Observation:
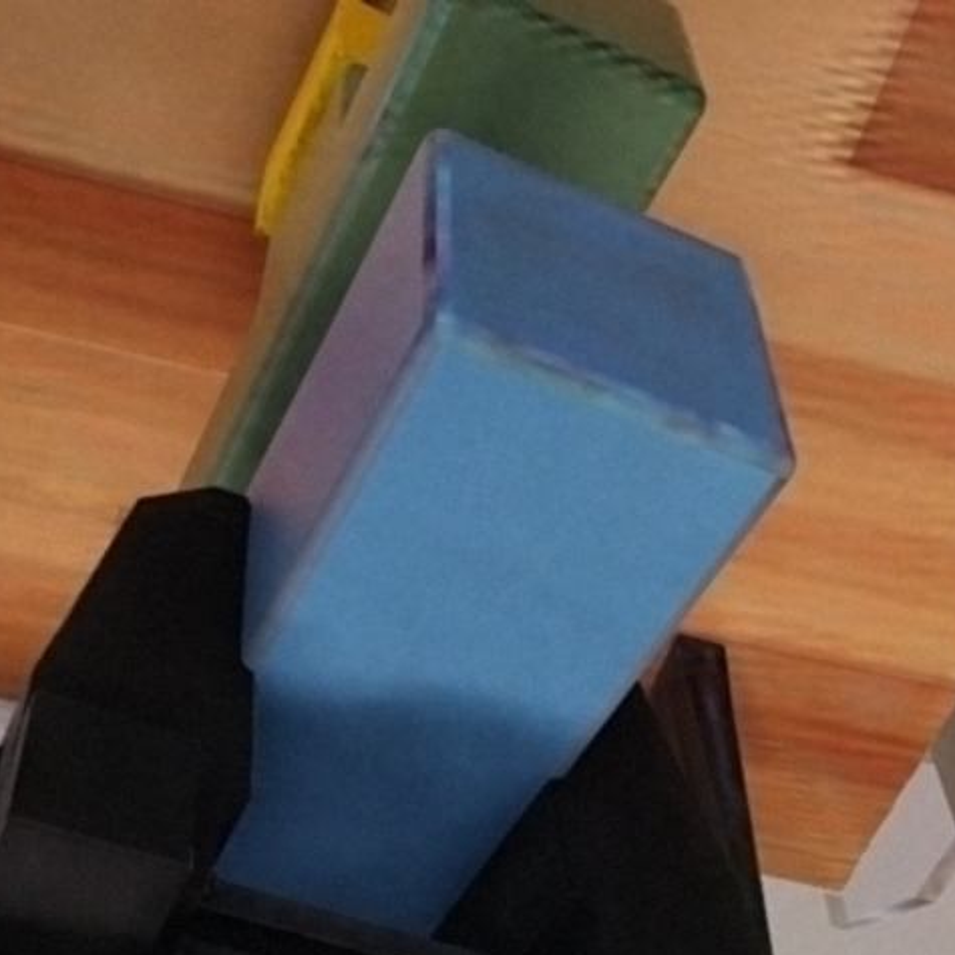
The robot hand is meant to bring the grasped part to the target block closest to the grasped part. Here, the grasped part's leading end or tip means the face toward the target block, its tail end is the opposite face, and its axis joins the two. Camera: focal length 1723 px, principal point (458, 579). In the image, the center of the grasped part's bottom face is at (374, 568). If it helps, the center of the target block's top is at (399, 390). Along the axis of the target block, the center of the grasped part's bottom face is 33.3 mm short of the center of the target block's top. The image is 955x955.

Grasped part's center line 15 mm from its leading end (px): (369, 678)
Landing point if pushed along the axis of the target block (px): (381, 393)
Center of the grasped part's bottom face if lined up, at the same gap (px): (395, 564)
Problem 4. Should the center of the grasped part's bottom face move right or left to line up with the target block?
Right
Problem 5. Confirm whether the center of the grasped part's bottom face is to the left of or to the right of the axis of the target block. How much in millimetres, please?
2.0 mm left
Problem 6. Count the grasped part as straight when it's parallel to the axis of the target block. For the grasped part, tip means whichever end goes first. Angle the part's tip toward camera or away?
away
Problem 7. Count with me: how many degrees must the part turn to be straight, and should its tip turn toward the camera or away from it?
5 degrees, away from the camera.
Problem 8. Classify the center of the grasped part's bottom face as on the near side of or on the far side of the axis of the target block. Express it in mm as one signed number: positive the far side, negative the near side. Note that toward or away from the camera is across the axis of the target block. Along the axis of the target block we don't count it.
0.5
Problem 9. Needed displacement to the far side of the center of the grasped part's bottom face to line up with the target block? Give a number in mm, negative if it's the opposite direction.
-0.5
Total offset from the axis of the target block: 2.1 mm
